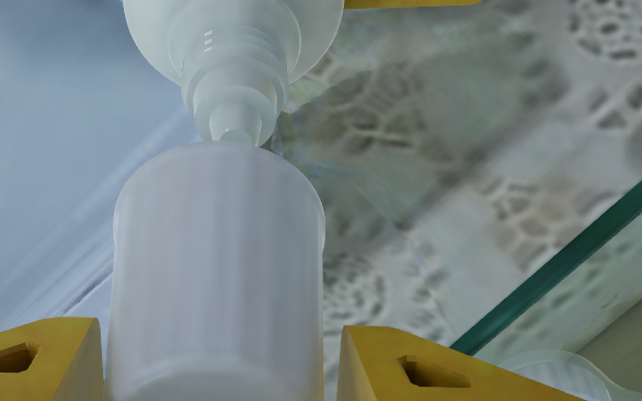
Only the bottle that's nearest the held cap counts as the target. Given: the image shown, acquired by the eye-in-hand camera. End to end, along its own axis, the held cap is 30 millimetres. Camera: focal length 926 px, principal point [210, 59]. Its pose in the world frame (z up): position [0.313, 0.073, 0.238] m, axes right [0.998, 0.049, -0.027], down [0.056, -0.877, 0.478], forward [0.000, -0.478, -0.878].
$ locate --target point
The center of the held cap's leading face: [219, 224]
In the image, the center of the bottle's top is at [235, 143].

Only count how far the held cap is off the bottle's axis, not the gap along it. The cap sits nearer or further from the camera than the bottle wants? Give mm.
Nearer, 8.9 mm.
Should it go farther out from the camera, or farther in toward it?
Farther out from the camera, 8.9 mm.
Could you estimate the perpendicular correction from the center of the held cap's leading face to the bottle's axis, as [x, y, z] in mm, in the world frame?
[2.4, -8.8, 0.0]
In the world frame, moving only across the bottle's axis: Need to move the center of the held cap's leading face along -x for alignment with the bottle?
No
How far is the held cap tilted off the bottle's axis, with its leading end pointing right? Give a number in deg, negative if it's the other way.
0
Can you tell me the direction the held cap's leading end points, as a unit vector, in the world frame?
[0.00, 0.02, -1.00]
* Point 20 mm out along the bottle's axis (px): [235, 227]
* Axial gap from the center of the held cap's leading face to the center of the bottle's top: 30.6 mm
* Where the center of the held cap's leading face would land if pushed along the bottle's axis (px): [223, 92]
